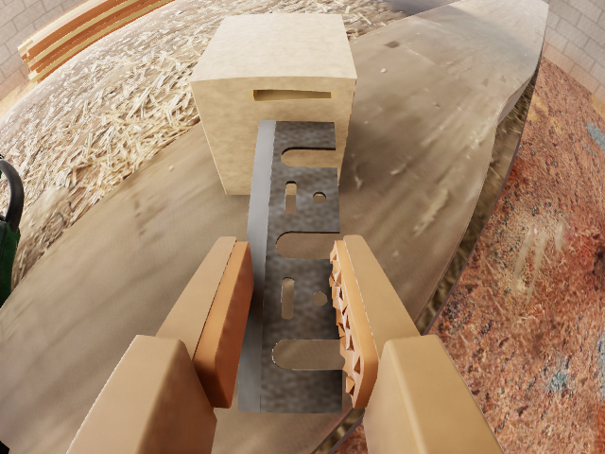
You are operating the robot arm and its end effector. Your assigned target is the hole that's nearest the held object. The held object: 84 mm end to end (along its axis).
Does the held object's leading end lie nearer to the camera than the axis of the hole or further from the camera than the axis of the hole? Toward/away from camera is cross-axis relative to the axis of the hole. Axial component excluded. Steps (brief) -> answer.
Leading end at (296, 122), hole at (292, 94)
Gap along the axis ≈ 10.0 mm
Pushed straight in, it lands at (297, 104)
Its miss has a component of 9.2 px further from the camera
Scale that way ≈ 2.25 px/mm
Offset = 9.2 / 2.25 = 4.1 mm
Answer: further
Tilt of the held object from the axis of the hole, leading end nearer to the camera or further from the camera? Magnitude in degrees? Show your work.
Leading end at (296, 122)
50 mm back along its center line: (291, 275)
If it were straight, that would be at (290, 269)
The difference has a component of 6.9 px further from the camera
At about 1.37 px/mm, that's 6.9 / 1.37 = 5.0 mm
Its rear end leans asin(5.0 / 50) = 6° that way, so its leading end points nearer to the camera
Answer: 6° nearer
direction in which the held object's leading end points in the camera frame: [0.01, -0.92, 0.38]
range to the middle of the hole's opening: 10.3 cm
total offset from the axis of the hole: 4.5 mm
